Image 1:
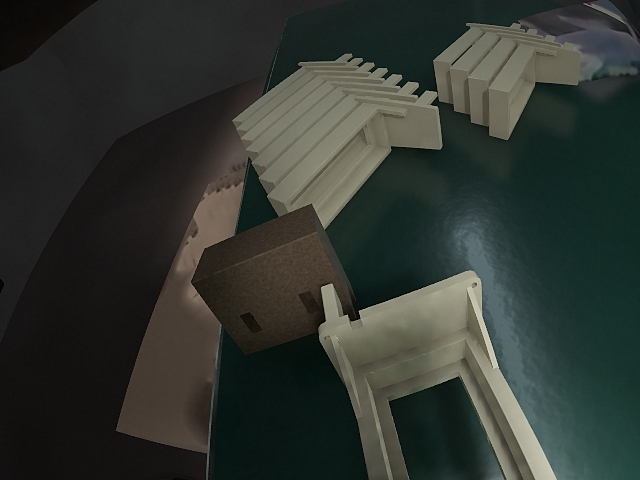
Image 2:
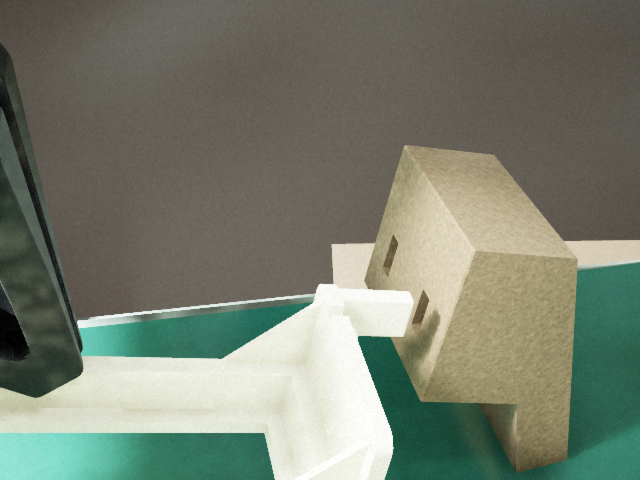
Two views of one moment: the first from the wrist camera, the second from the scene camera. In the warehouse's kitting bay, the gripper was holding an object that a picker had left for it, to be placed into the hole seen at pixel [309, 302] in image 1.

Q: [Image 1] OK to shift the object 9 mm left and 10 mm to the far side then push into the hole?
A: Yes. It's already straight, so go ahead.
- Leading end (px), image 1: (331, 295)
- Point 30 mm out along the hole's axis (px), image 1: (315, 352)
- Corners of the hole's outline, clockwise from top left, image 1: (298, 294), (309, 290), (320, 310), (309, 314)
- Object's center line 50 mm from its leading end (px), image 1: (350, 400)
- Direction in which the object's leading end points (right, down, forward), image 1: [-0.09, -0.50, 0.86]
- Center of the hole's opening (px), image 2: (420, 312)
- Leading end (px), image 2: (407, 314)
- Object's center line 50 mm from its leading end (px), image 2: (220, 307)
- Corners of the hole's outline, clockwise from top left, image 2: (423, 288), (429, 300), (417, 336), (411, 324)
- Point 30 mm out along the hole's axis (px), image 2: (318, 307)
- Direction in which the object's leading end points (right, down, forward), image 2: [0.96, 0.06, 0.28]
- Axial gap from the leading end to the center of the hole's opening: 10 mm
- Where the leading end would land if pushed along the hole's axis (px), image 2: (441, 316)
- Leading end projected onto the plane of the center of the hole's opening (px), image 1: (328, 281)
